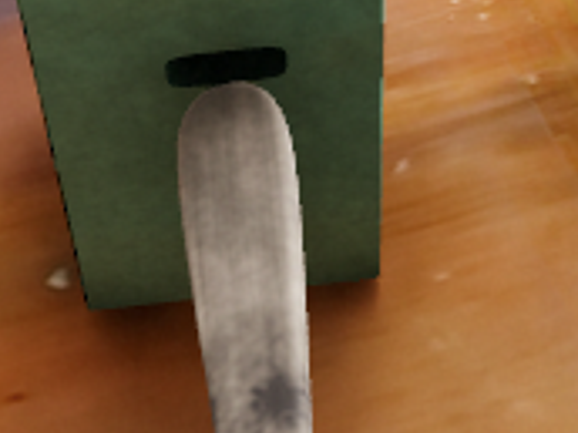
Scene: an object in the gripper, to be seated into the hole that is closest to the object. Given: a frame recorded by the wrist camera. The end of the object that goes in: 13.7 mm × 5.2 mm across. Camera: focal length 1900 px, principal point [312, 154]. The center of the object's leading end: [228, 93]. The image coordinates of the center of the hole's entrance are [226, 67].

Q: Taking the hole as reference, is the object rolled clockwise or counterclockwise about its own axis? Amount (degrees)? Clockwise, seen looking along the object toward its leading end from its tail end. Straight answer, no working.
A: 10° counterclockwise

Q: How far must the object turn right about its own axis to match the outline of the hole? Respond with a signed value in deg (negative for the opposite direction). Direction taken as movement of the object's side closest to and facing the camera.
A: 10

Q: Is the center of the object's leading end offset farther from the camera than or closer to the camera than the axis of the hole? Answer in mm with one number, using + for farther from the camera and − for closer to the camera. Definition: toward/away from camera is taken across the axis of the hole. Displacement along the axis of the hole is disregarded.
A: 0

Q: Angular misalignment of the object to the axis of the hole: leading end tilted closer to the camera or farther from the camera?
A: Farther

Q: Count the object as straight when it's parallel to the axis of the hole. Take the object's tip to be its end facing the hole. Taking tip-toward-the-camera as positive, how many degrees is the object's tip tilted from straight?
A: -7 degrees

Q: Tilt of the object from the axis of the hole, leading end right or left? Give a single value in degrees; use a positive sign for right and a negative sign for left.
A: 1

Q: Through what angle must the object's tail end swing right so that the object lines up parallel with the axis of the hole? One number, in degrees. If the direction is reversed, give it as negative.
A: 1

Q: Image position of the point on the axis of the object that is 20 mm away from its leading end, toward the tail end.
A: [241, 216]

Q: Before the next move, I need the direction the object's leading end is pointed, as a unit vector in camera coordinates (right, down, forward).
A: [-0.10, -0.73, 0.68]

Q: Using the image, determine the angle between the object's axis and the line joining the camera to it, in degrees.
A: 45

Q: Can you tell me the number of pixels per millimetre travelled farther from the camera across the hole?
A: 5.0

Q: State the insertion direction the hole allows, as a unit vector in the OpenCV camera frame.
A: [-0.12, -0.81, 0.58]

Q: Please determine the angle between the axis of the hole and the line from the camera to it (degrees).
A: 52

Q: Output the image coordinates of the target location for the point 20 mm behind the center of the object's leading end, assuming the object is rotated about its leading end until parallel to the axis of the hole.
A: [245, 229]

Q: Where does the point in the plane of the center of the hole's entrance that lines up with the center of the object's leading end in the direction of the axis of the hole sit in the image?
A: [225, 67]
